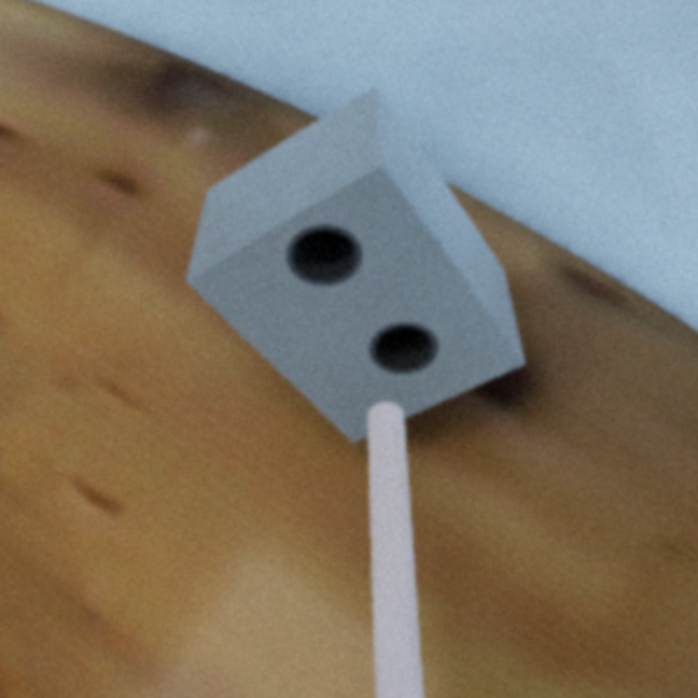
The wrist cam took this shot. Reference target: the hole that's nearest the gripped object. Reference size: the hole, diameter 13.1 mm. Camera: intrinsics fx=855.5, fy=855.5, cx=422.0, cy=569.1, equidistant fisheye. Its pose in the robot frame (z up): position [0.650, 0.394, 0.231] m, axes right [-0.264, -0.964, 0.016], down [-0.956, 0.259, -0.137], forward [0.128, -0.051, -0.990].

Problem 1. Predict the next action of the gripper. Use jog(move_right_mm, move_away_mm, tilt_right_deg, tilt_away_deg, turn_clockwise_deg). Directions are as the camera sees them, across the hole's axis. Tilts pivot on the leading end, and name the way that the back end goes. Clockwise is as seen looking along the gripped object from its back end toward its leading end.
jog(4.8, 7.4, 0, 4, 0)
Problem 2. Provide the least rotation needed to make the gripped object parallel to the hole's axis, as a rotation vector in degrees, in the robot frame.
[-1, -4, 0]
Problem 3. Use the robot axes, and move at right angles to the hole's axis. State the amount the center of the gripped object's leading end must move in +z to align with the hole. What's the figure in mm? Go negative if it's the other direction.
-6.6
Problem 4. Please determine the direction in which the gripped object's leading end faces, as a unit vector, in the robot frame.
[0.85, -0.18, -0.50]
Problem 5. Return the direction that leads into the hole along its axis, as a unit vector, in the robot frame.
[0.88, -0.18, -0.44]
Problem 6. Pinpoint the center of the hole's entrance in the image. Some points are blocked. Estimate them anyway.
[404, 348]
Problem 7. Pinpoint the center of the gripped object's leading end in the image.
[385, 413]
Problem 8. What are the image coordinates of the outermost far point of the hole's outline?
[405, 370]
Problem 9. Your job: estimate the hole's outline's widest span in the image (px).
58
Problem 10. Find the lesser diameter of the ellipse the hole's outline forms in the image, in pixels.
43
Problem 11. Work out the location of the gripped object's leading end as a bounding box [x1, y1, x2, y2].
[367, 400, 403, 426]
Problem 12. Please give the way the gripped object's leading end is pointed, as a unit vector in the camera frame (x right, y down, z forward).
[-0.06, -0.79, 0.61]
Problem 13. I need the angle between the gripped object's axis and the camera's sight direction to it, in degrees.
41.8
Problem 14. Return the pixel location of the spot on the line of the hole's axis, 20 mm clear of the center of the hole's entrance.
[408, 411]
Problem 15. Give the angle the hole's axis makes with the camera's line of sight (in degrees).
41.3
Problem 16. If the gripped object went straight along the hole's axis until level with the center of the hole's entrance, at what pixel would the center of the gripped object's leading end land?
[381, 325]
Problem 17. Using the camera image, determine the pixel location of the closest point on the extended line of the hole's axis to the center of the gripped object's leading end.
[410, 437]
